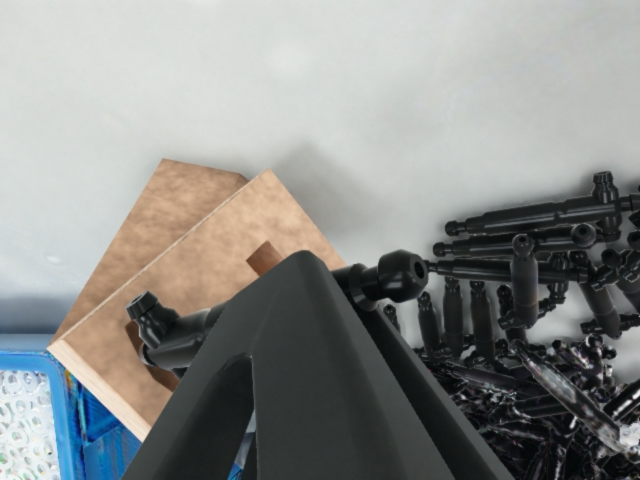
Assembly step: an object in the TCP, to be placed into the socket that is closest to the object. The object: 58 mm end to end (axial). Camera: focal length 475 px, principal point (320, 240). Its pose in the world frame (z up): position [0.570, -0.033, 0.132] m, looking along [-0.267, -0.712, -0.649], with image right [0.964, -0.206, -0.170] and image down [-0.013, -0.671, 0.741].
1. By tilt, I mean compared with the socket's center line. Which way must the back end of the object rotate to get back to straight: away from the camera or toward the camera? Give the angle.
Toward the camera, 14°

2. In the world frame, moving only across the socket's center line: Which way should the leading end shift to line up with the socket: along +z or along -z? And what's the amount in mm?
-z, 4.6 mm

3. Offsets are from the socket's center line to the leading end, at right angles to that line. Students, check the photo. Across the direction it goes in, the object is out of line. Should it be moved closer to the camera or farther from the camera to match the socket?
Farther

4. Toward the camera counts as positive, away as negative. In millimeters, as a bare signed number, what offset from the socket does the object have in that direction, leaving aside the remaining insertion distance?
11.1

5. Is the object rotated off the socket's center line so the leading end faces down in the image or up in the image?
Down

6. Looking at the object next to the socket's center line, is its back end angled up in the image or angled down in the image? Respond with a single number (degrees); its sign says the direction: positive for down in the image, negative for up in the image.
-3

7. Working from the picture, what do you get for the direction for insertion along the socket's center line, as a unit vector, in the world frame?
[-0.76, -0.61, -0.23]

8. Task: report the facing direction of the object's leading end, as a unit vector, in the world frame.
[-0.87, -0.49, -0.05]

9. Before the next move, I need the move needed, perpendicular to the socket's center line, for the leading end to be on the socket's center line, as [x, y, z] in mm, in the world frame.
[7.2, -7.2, -4.6]
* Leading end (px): (150, 352)
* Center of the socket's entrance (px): (175, 356)

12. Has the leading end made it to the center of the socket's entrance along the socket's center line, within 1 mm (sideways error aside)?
No
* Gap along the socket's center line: 20.0 mm
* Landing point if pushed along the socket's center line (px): (124, 357)
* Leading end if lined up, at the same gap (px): (208, 351)
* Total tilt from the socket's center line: 14°
